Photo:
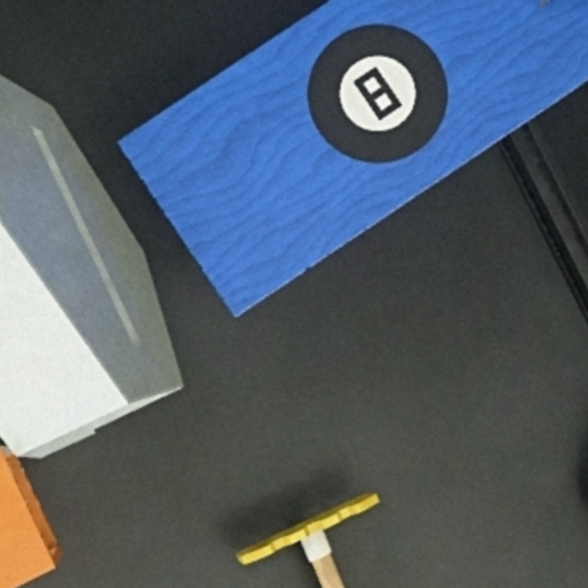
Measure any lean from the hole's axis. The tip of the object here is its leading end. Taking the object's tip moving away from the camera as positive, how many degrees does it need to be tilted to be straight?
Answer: 4.1°

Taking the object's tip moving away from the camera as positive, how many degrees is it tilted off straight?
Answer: -4.1°

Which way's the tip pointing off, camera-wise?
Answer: Toward the camera.

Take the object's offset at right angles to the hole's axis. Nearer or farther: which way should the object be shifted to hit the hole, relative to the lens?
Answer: Nearer

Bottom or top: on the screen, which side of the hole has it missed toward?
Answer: bottom

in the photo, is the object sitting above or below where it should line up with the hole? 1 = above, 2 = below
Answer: 2

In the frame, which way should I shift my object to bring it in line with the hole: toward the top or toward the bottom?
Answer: top

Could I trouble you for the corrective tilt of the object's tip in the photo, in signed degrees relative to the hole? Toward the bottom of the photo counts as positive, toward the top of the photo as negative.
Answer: -8.1°

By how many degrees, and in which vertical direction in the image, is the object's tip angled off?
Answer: 8.1° down

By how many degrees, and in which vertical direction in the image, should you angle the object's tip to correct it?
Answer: 8.1° up
